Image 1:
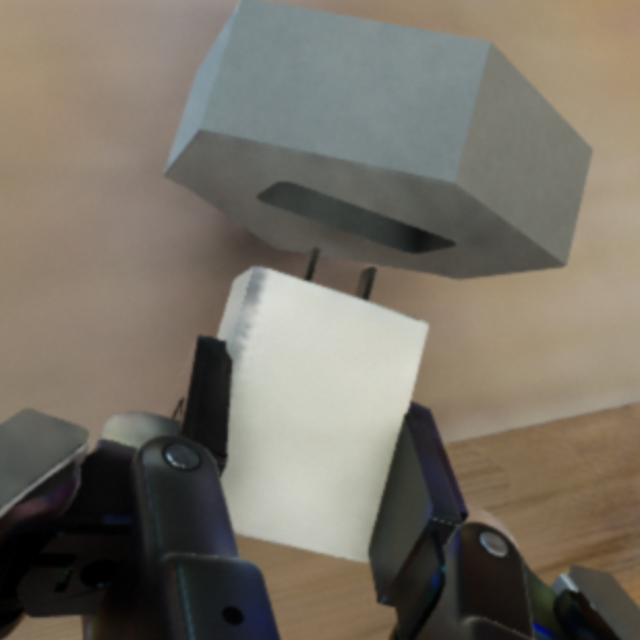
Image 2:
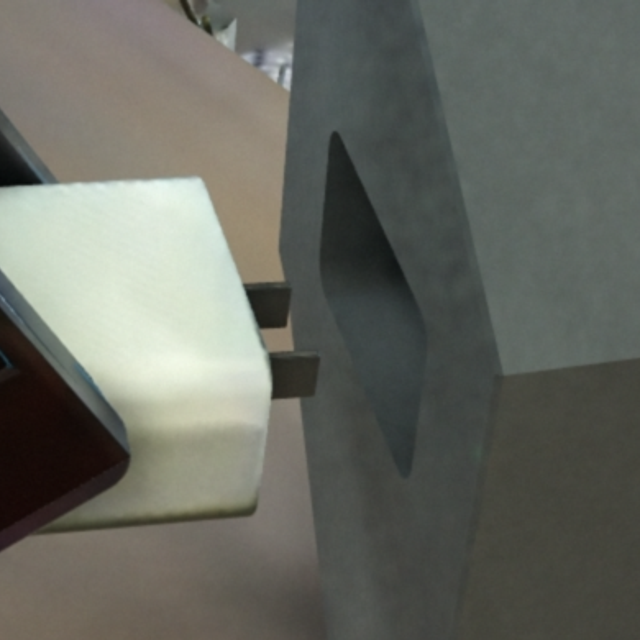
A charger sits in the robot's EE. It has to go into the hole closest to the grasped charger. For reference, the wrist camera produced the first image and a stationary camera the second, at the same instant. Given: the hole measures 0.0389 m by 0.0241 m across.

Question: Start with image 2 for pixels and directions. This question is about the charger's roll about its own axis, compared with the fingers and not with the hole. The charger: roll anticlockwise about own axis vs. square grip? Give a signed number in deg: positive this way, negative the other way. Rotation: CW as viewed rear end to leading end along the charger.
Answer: -1

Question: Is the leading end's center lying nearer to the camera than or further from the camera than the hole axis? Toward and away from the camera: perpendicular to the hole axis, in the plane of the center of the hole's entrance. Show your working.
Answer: Image 2: leading end at (302, 338), hole at (368, 301)
Image 1: leading end at (341, 259), hole at (354, 220)
Let g be the gap along the axis, d the offset away from image 2's camera, and s the offset downward in image 2
s ≈ 3.2 mm
In image 2 it looks 8.0 mm out along the axis: 0.96 g + 0.27 d = 8.0
In image 1 it looks -0.3 mm across the axis (right is positive): -0.92 d + 0.4 s = -0.3
Solving: g = 7.9 mm, d = 1.7 mm
Final answer: further

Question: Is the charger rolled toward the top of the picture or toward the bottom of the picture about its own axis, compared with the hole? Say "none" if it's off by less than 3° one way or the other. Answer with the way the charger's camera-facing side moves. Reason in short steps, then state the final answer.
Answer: Across its leading end, its midline runs from (299, 358) to (305, 317)
Matched to the hole, that would run from (299, 357) to (305, 317)
So it's rolled about 2° toward the top of the picture
Final answer: none

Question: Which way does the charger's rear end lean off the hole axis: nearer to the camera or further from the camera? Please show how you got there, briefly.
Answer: Leading end at (302, 338)
20 mm back along its center line: (130, 350)
If it were straight, that would be at (130, 359)
The difference has a component of 0.8 px nearer to the camera
At about 1.41 px/mm, that's 0.8 / 1.41 = 0.6 mm
Its rear end leans asin(0.6 / 20) = 2° that way, so its leading end points further from the camera
Final answer: nearer
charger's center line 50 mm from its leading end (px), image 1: (276, 500)
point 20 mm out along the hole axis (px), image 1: (328, 314)
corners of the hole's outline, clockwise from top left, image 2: (331, 117), (430, 331), (407, 495), (317, 277)
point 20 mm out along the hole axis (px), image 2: (198, 322)
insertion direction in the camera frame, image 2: [0.97, -0.13, 0.22]
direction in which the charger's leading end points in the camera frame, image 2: [0.96, -0.08, 0.25]
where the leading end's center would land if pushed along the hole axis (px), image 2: (368, 329)
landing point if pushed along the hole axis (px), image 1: (351, 224)
